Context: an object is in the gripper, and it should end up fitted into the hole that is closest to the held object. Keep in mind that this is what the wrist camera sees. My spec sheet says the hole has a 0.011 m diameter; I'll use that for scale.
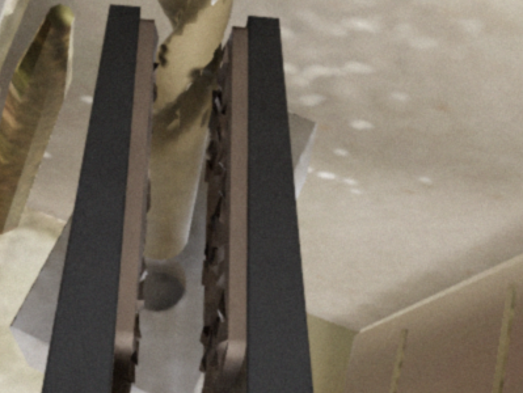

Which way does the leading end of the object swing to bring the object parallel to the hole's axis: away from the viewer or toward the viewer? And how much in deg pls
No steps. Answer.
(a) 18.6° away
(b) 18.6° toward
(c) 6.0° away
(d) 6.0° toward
c
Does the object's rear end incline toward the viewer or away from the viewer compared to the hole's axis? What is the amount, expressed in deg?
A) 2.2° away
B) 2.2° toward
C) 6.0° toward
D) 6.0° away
D
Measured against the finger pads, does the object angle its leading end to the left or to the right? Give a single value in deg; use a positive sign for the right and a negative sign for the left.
0.4
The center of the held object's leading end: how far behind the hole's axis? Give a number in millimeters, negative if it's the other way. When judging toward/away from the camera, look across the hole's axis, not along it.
7
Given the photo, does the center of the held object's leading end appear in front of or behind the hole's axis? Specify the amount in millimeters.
behind, 7 mm
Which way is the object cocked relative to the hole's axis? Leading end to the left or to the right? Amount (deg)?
left, 6.1°
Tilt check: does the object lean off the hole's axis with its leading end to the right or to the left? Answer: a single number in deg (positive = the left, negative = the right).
6.1
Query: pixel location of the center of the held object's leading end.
(159, 235)
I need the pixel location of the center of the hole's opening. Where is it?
(156, 281)
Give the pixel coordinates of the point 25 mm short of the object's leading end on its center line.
(169, 165)
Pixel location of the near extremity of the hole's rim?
(159, 311)
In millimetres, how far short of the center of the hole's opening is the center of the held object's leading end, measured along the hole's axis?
5 mm
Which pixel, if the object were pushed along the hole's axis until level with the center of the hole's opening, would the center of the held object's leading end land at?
(160, 246)
